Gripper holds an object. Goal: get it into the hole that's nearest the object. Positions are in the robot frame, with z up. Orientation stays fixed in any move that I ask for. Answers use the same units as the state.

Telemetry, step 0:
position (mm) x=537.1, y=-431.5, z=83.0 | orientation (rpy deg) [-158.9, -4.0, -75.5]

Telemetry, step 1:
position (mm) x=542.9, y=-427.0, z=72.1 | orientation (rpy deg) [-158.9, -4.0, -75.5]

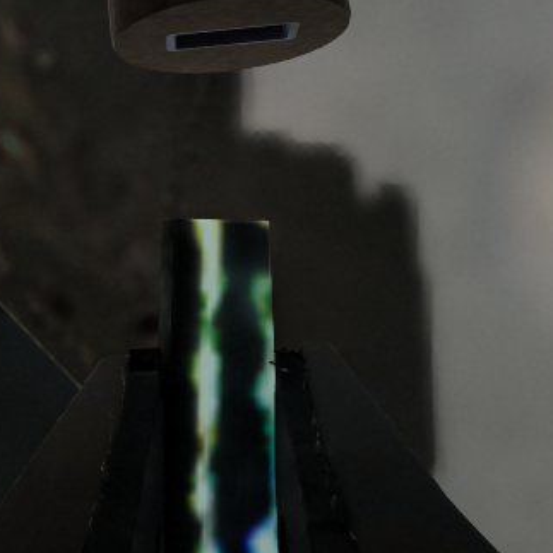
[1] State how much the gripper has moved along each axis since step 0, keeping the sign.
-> x=5.8, y=4.5, z=-10.9
